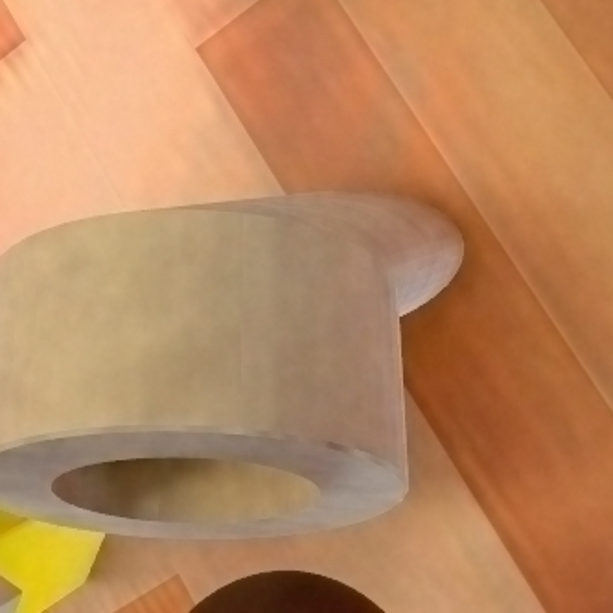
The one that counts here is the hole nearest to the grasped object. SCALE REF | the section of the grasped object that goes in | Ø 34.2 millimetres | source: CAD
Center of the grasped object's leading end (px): x=298, y=573
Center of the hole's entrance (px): x=186, y=493
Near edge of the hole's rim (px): x=180, y=457
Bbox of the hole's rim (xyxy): [51, 457, 319, 523]
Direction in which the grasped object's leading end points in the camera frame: [0.10, -0.84, 0.54]
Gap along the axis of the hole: 11 mm
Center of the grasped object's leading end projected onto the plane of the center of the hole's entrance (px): x=297, y=485

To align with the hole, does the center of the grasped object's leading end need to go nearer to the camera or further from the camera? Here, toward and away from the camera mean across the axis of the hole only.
Further

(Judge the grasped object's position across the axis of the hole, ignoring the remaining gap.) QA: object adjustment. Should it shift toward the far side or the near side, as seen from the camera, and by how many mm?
Far side, 5 mm

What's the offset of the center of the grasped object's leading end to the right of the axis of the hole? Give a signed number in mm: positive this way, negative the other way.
+15

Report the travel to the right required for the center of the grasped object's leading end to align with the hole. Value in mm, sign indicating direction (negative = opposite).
-15
